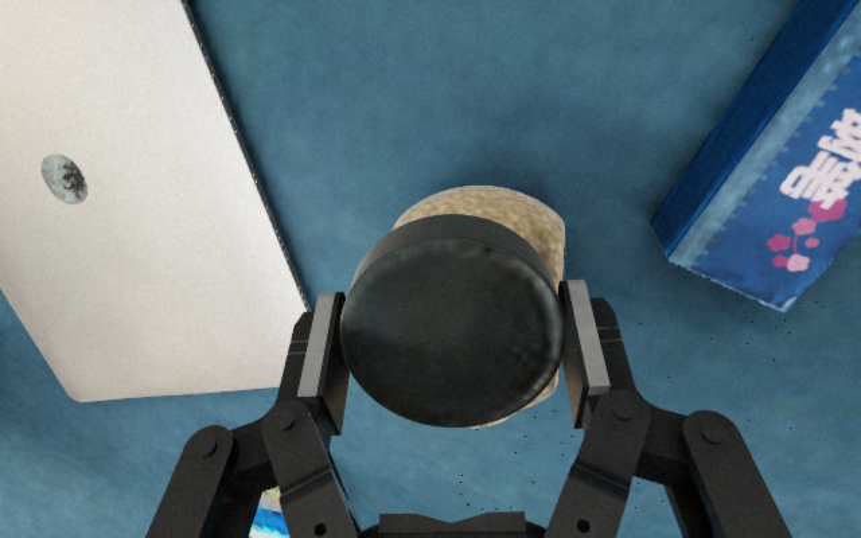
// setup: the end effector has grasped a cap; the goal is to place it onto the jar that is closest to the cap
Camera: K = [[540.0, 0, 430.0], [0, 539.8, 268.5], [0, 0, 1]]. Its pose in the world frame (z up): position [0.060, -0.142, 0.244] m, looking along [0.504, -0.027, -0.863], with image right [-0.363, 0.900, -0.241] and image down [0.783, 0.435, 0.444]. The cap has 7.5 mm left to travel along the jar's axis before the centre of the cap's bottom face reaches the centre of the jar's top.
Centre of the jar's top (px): (456, 369)
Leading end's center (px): (452, 309)
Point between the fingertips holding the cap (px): (451, 305)
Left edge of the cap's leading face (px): (352, 283)
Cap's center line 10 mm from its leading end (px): (451, 327)
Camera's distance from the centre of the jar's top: 19.5 cm
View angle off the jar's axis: 39 degrees
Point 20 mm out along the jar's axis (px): (443, 406)
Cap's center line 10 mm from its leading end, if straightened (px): (445, 326)
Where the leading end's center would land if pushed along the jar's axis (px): (456, 298)
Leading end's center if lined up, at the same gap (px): (451, 382)
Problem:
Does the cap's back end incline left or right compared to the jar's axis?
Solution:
Right
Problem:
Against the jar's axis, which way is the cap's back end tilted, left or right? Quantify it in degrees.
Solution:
Right, 11 degrees
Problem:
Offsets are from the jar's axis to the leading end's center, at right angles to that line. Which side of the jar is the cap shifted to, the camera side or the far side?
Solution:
The camera side, 28.0 mm.
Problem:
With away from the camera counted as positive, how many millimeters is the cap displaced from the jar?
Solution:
-28.0 mm
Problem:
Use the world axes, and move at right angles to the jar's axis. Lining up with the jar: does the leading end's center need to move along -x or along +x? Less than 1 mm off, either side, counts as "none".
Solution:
+x
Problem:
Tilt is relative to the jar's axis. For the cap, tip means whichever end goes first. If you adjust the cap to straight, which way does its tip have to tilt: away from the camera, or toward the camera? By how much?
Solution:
Toward the camera, 3 degrees
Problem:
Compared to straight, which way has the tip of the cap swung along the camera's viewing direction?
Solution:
Away from the camera
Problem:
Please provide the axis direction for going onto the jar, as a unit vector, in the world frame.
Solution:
[0.00, 0.00, -1.00]
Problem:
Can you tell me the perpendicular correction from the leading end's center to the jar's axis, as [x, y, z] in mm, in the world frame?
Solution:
[26.9, 11.3, 0.0]
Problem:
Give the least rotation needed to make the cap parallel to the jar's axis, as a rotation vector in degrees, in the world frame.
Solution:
[10, 5, 0]
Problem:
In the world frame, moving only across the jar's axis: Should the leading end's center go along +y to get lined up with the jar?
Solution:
Yes
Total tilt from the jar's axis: 11 degrees
